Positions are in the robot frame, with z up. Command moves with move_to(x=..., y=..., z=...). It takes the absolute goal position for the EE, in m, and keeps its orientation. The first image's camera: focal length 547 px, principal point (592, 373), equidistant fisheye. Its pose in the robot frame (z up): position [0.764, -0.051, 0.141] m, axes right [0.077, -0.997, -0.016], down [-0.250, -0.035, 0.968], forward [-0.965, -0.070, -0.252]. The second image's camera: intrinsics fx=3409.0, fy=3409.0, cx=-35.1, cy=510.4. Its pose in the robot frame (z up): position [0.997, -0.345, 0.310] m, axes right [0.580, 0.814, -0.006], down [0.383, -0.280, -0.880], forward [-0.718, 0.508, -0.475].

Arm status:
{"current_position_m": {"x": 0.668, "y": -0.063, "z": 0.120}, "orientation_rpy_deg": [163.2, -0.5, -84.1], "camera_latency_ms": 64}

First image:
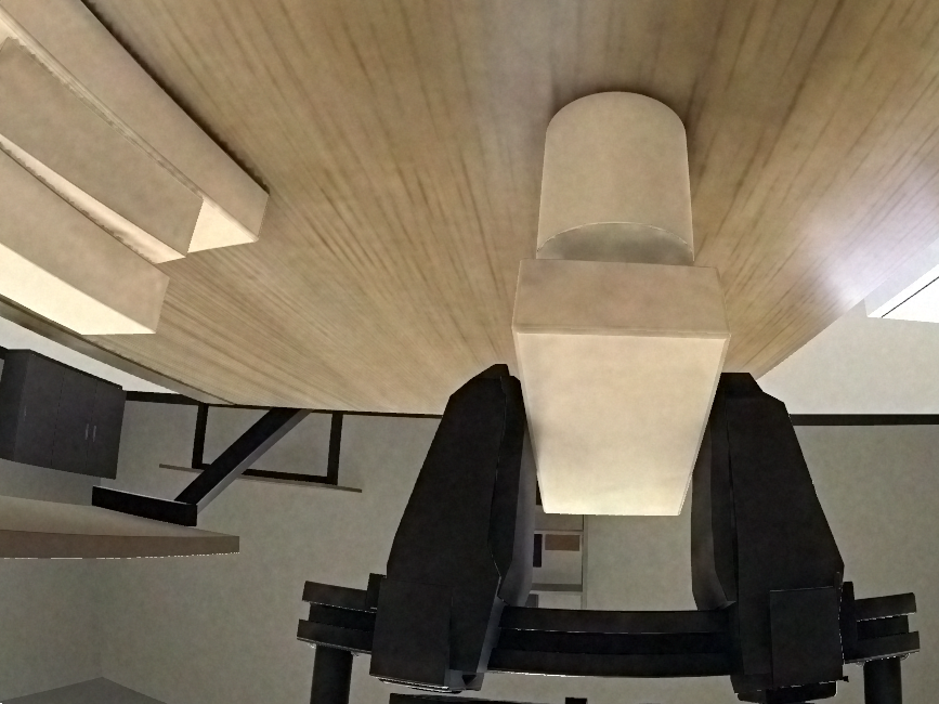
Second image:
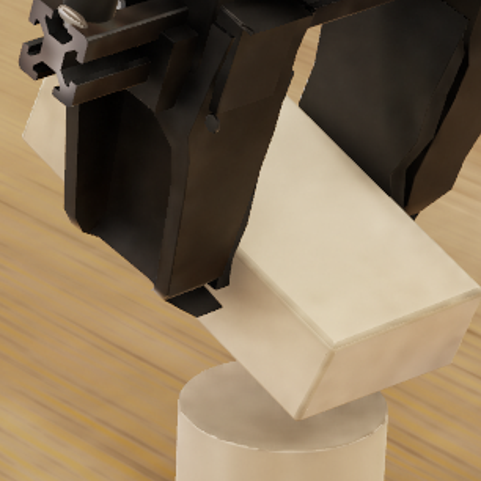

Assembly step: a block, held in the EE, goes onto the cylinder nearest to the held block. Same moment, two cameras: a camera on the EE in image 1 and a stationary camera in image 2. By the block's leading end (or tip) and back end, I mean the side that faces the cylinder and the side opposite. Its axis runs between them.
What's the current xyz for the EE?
{"x": 0.668, "y": -0.063, "z": 0.120}
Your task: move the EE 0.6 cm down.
move_to(x=0.668, y=-0.063, z=0.114)
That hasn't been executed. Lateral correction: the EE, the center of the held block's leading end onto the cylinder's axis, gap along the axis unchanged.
move_to(x=0.678, y=-0.061, z=0.120)
